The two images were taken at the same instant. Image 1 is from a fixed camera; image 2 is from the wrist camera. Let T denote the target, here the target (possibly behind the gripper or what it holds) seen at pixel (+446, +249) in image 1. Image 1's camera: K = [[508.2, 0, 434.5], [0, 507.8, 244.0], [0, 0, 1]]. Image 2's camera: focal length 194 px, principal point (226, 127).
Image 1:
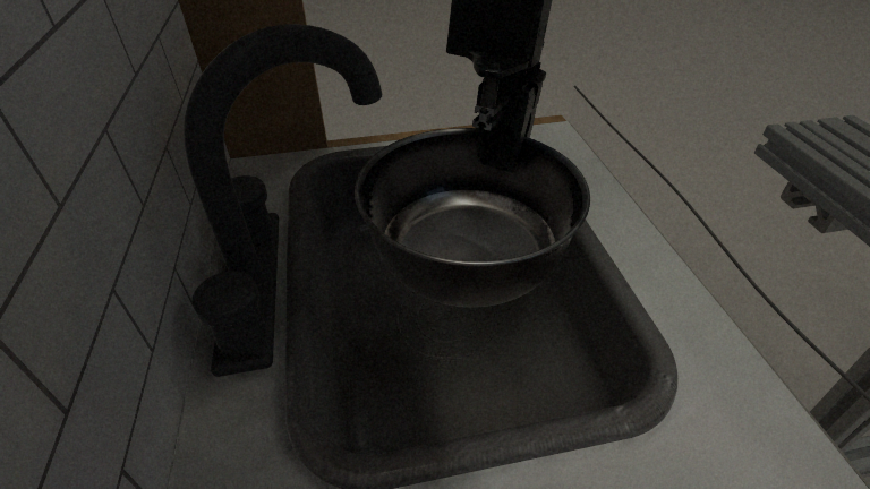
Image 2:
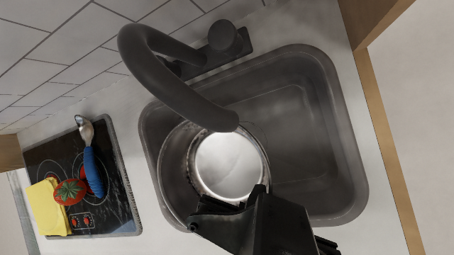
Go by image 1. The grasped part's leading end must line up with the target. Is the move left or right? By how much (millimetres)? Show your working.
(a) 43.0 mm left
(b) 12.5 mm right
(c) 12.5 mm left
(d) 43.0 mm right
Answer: Leading end at (468, 251), target at (446, 249)
Gap along the axis ≈ 0.3 mm
Pushed straight in, it lands at (468, 251)
Its miss has a component of 21.9 px right
Scale that way ≈ 1.75 px/mm
Offset = 21.9 / 1.75 = 12.5 mm
Answer: c
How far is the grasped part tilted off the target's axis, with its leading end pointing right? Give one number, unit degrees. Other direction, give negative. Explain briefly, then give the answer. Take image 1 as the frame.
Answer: Leading end at (468, 251)
30 mm back along its center line: (470, 210)
If it were straight, that would be at (470, 210)
The difference has a component of 0.3 px left
At about 1.88 px/mm, that's 0.3 / 1.88 = 0.2 mm
Its rear end leans asin(0.2 / 30) = 0° that way
Answer: 0
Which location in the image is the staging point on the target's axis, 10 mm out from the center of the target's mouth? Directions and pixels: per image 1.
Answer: (446, 236)
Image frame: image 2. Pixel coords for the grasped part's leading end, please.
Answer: (226, 165)
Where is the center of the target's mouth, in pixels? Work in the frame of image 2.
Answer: (227, 154)
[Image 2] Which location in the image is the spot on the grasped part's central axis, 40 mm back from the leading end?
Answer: (211, 177)
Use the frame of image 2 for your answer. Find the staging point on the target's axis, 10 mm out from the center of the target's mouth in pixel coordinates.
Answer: (224, 156)
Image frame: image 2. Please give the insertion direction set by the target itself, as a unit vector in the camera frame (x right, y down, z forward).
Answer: [0.38, -0.11, 0.92]
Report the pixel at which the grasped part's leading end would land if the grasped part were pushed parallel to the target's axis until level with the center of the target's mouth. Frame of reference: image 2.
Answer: (226, 165)
